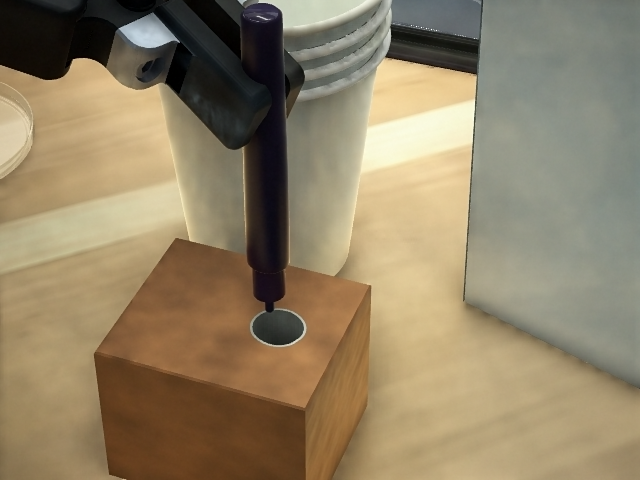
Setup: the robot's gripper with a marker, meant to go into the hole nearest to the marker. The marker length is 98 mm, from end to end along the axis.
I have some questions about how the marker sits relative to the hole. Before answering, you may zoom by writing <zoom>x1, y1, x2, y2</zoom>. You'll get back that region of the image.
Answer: <zoom>120, 170, 350, 400</zoom>
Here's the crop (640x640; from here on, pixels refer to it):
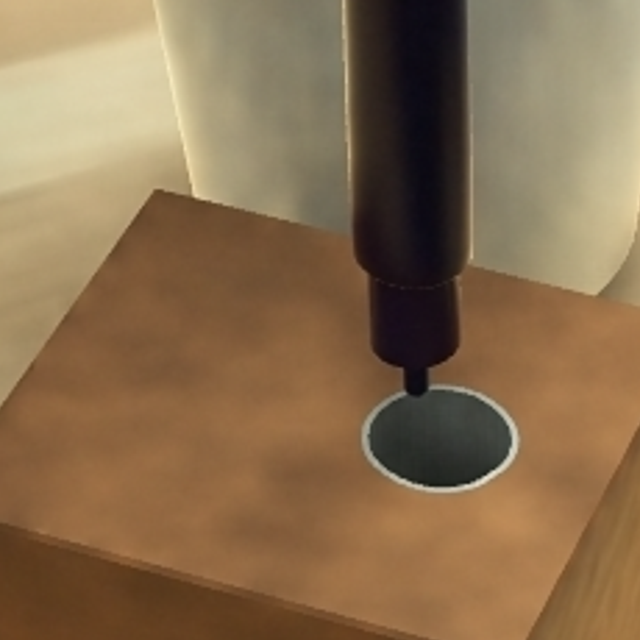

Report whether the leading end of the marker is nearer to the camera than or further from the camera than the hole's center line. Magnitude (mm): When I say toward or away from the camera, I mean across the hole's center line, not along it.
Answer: Further, 5.2 mm

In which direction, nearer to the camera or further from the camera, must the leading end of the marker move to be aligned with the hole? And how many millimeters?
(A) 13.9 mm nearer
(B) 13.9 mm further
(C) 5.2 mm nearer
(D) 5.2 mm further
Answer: C
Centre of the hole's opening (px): x=440, y=437
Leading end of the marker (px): x=416, y=394
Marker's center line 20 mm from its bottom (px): x=411, y=243
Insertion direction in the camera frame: [0.00, 0.77, 0.63]
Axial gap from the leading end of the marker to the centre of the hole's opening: 1.3 mm
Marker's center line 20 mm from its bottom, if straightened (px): x=413, y=244
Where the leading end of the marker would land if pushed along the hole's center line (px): x=417, y=404
